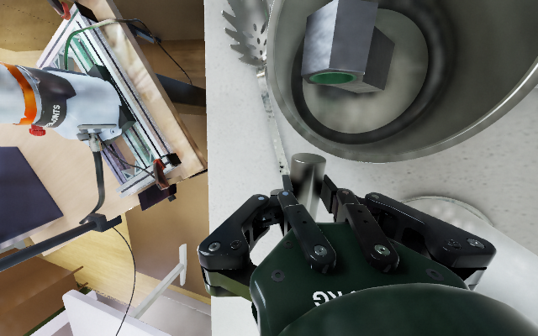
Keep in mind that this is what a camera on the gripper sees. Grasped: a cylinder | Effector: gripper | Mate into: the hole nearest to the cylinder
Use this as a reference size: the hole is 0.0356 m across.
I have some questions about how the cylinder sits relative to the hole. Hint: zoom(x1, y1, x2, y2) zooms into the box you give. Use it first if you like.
zoom(240, 30, 470, 260)
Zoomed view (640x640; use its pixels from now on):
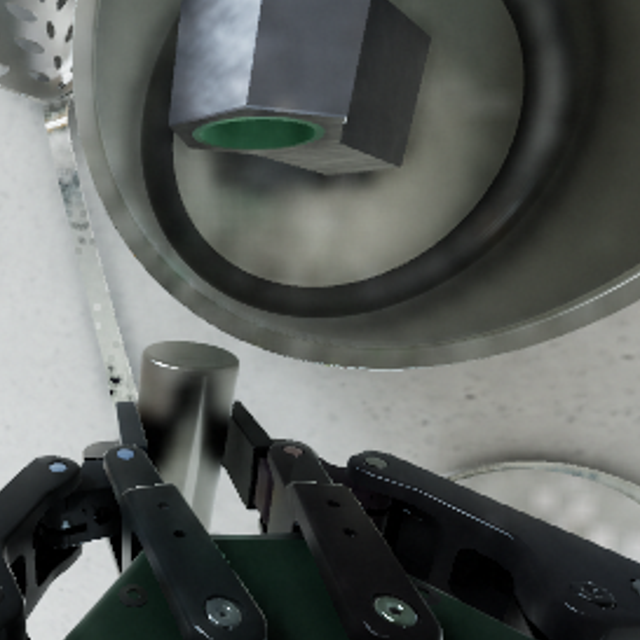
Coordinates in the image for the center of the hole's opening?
(255, 135)
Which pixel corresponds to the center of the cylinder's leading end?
(190, 353)
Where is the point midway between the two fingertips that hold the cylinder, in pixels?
(174, 425)
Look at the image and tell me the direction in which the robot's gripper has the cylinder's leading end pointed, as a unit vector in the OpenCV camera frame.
[0.04, -0.93, -0.37]
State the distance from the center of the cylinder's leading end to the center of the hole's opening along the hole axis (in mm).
70
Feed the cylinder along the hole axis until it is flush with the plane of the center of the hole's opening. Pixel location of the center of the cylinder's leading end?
(222, 113)
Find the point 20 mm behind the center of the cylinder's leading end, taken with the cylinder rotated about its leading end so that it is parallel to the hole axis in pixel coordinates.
(182, 411)
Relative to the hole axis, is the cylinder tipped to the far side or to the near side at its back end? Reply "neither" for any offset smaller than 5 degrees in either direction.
far side
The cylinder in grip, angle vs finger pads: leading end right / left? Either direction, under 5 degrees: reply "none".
none
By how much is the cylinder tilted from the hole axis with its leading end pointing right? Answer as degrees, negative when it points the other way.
0.4
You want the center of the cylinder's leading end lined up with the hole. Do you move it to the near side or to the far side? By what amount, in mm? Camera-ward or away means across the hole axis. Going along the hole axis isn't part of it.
Hard to tell from this view: somewhere between 15 mm to the far side and 28 mm to the far side. A closer look or another angle would help.
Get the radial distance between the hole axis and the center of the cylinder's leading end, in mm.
26
